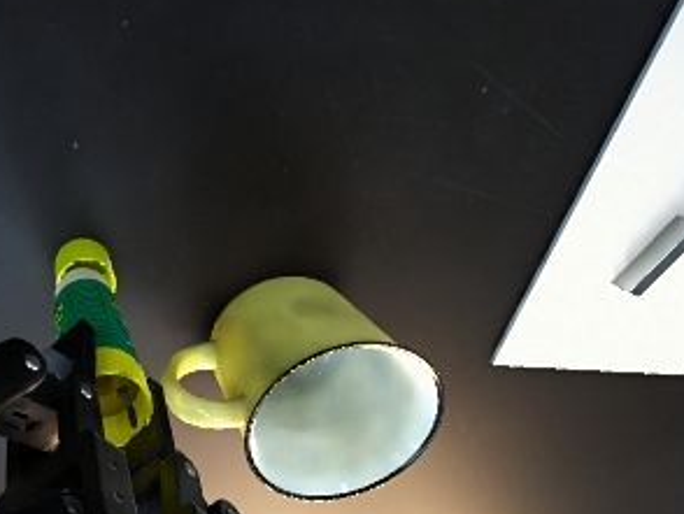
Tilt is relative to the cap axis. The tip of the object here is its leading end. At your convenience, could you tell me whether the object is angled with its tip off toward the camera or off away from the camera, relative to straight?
Away

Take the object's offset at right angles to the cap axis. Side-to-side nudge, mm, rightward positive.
3 mm

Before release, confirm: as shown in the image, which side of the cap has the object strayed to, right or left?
Left

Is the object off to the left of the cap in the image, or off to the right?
It's off to the left.
